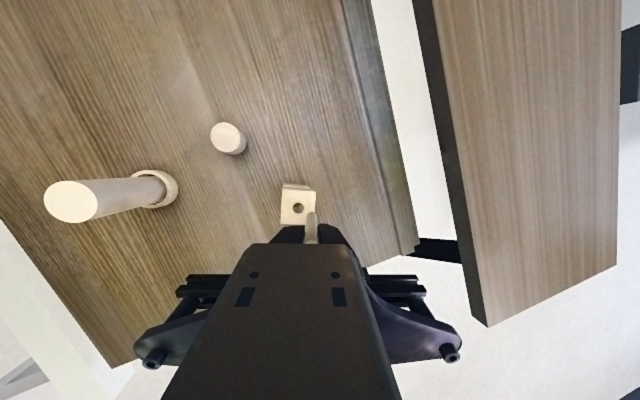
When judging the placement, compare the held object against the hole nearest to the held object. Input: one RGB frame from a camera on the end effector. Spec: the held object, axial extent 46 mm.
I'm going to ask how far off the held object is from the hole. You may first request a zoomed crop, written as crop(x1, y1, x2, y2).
crop(240, 150, 340, 250)
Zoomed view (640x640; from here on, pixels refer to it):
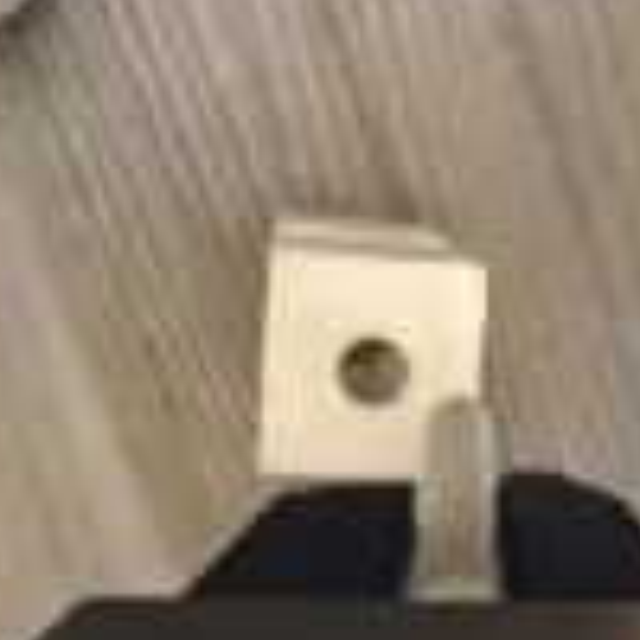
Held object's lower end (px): [458, 425]
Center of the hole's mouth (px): [373, 372]
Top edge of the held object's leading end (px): [458, 394]
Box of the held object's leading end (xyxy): [425, 394, 492, 457]
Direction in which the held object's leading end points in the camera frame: [-0.03, -0.29, 0.96]
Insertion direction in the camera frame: [-0.19, -0.16, 0.97]
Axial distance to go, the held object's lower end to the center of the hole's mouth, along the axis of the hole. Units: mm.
Unclear from nearly end-on: probably 1 to 18 mm. A side view would settle it.
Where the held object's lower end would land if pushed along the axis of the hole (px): [445, 404]
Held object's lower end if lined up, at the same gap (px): [381, 392]
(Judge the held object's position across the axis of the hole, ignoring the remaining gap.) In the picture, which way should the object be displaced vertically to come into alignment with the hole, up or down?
Up
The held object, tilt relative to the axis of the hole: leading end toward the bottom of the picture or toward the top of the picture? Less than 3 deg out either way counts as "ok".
Up
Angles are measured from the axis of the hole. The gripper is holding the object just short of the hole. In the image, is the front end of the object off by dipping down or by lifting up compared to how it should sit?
up
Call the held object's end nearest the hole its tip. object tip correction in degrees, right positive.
-9.1
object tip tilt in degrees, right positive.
9.1
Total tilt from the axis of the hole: 12.1 deg
